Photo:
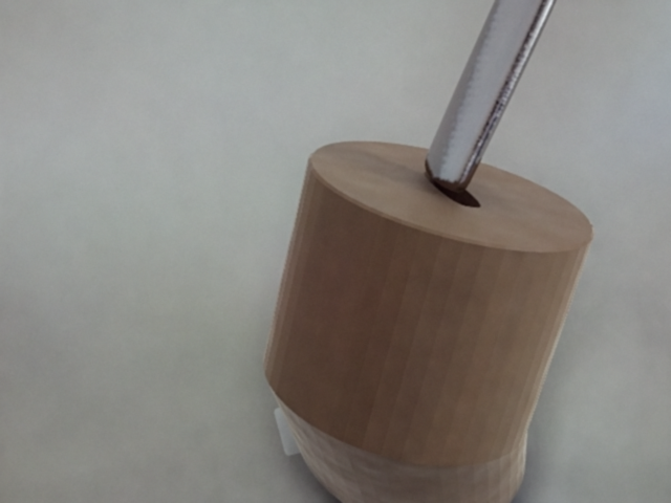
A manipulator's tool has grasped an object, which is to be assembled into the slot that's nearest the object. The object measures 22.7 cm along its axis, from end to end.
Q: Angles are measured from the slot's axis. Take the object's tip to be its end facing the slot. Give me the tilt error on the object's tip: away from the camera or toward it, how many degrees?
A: Toward the camera, 4.7°

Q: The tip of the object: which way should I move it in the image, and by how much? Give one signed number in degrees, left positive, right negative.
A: -8.8°

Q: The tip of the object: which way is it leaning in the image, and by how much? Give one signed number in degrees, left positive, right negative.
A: 8.8°

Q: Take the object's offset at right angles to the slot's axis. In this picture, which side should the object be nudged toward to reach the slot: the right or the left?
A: It should be nudged toward the right.

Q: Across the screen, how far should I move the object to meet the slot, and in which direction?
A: 3 mm to the right

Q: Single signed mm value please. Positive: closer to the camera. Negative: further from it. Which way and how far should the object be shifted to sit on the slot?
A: -2

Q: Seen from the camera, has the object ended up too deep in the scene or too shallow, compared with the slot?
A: Too shallow

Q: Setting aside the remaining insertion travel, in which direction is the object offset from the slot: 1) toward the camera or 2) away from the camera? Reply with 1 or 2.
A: 1
